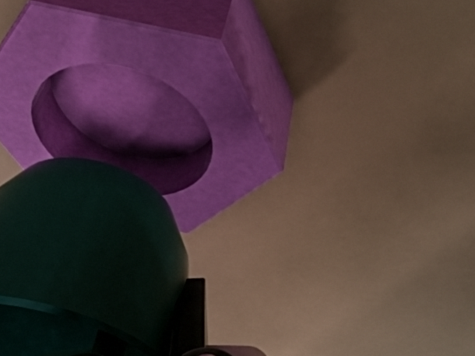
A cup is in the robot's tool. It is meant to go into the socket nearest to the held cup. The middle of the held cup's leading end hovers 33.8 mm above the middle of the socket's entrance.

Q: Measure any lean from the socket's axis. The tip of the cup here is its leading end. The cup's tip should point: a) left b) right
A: b
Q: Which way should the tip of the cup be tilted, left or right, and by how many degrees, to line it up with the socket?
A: Right, 2 degrees
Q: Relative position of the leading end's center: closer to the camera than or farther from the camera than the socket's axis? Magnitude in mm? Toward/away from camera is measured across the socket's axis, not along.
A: 6.8 mm closer
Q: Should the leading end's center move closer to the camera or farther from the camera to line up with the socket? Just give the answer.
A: Farther
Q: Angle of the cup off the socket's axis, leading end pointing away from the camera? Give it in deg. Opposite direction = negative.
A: -1
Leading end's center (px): (94, 210)
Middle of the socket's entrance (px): (120, 136)
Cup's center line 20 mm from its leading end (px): (74, 274)
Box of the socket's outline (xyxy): [30, 63, 212, 196]
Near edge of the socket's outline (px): (144, 72)
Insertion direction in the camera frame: [0.21, -0.74, 0.64]
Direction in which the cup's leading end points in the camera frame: [0.17, -0.76, 0.62]
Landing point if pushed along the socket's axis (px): (127, 123)
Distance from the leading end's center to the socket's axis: 6.8 mm
